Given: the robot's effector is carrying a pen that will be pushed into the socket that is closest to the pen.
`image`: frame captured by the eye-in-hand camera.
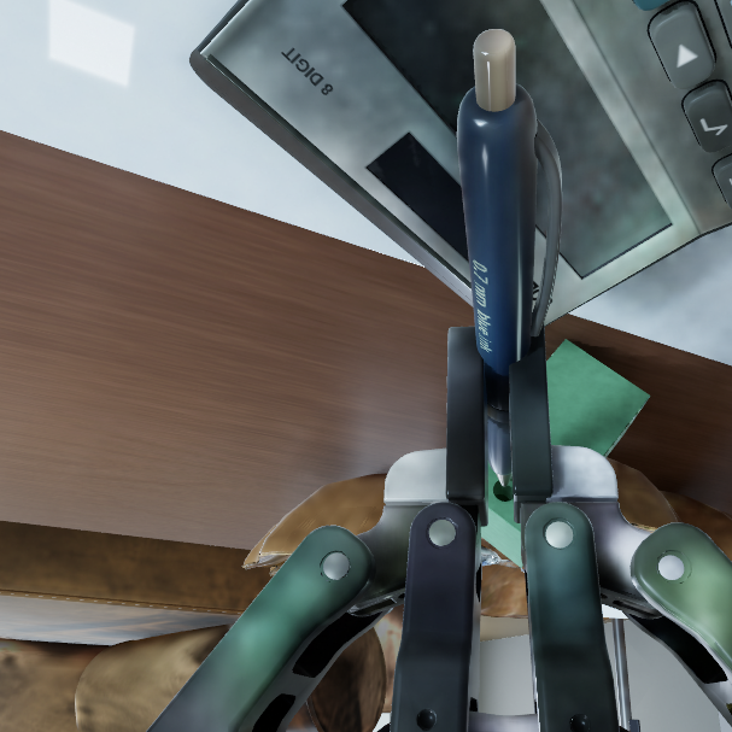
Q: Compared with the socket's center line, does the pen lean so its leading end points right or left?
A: right
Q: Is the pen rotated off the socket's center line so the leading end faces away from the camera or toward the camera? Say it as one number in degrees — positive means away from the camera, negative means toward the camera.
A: -1
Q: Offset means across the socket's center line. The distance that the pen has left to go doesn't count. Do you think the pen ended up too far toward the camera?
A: No
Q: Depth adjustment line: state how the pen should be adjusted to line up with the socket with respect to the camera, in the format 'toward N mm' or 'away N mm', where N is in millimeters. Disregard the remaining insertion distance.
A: toward 1.5 mm
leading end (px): (504, 484)
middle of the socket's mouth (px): (504, 490)
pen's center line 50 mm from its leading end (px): (505, 410)
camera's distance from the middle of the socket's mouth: 20.9 cm
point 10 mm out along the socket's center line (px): (508, 479)
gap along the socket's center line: 0.9 mm
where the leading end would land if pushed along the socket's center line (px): (504, 485)
